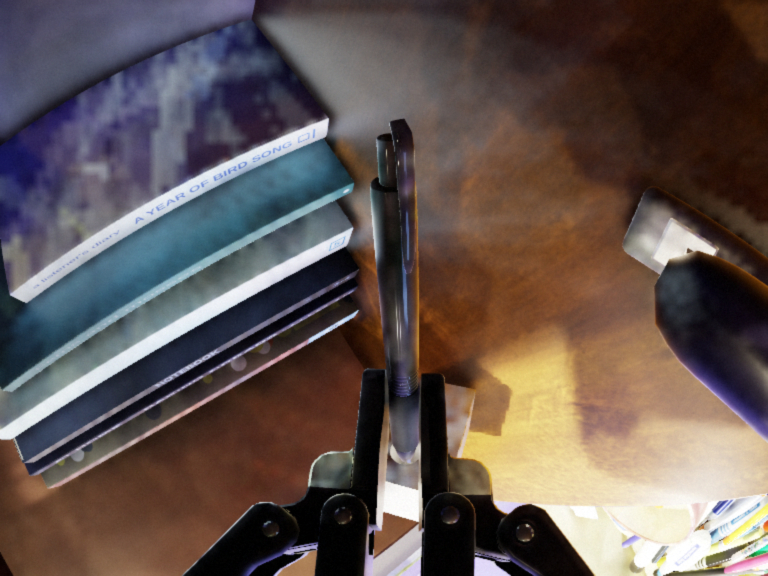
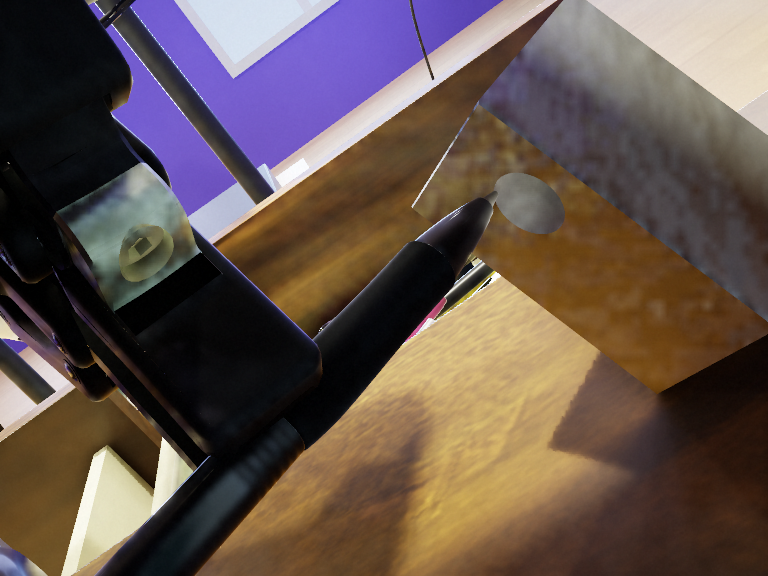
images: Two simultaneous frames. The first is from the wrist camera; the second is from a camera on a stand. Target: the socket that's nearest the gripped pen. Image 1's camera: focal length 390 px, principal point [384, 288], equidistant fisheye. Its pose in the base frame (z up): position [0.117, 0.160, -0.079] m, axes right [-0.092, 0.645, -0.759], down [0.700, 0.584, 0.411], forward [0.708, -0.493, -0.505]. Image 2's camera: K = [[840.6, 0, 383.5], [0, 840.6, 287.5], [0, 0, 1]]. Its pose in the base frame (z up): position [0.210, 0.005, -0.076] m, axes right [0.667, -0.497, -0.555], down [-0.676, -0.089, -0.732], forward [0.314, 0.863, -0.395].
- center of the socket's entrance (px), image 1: [405, 451]
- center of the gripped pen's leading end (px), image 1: [406, 462]
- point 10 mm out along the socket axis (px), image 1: [405, 439]
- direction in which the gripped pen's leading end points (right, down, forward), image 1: [0.06, 0.77, 0.64]
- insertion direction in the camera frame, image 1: [0.06, 0.82, 0.58]
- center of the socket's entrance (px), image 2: [528, 204]
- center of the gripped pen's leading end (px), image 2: [496, 192]
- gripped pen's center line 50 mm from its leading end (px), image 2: [326, 378]
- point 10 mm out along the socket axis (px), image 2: [503, 239]
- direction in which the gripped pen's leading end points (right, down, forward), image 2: [0.60, -0.64, 0.48]
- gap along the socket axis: 1 mm
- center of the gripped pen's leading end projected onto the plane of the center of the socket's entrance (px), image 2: [497, 190]
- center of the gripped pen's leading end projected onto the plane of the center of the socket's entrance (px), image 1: [406, 462]
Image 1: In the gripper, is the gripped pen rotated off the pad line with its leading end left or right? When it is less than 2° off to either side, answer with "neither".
neither
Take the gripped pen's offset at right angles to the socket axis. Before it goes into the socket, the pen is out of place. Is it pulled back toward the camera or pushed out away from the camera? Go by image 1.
Pulled back
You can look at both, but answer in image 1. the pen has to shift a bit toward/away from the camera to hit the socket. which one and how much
away, 6 mm
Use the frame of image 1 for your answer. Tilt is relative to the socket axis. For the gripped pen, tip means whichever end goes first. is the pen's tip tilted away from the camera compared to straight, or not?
yes
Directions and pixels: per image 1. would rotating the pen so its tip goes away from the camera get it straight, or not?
no
